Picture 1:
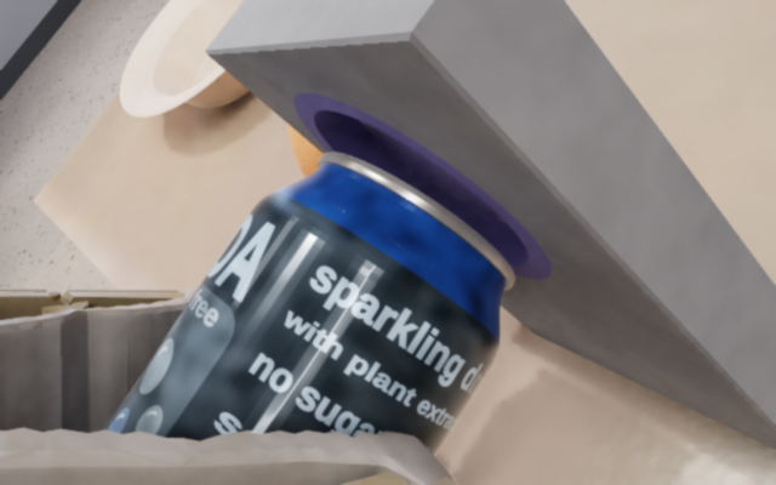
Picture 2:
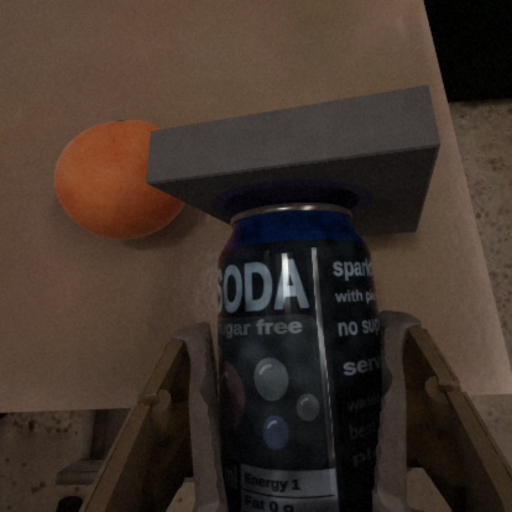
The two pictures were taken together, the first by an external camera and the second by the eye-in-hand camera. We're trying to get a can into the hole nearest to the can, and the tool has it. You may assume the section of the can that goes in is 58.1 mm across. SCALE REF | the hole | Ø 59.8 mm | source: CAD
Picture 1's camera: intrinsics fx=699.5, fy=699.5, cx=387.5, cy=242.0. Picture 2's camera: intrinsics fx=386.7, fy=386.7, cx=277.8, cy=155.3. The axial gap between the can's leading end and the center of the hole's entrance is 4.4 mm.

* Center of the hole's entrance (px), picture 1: (418, 192)
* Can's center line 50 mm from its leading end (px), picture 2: (298, 338)
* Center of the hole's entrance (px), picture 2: (291, 205)
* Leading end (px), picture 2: (291, 217)
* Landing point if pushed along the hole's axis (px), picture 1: (428, 203)
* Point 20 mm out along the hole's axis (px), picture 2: (293, 250)
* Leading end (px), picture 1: (418, 218)
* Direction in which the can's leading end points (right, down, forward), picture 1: [0.55, -0.83, 0.13]
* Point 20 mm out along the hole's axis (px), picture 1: (369, 262)
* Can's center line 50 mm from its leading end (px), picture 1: (299, 396)
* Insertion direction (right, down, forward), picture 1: [0.57, -0.81, 0.13]
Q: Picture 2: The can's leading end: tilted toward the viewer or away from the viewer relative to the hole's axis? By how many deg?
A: Toward, 1°
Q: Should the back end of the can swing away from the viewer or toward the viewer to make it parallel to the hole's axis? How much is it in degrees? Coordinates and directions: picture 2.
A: Toward, 1°
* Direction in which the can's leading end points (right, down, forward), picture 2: [-0.05, -0.93, 0.36]
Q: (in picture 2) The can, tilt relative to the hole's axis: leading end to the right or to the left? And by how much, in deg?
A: Left, 1°
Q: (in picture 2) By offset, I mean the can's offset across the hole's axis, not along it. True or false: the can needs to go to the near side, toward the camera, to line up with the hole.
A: True
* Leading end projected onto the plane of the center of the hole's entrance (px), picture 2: (290, 207)
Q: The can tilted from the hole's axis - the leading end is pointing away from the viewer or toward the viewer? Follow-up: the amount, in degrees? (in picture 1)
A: 0°
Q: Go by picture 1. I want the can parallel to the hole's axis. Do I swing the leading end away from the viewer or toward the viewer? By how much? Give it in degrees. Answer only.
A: 0°
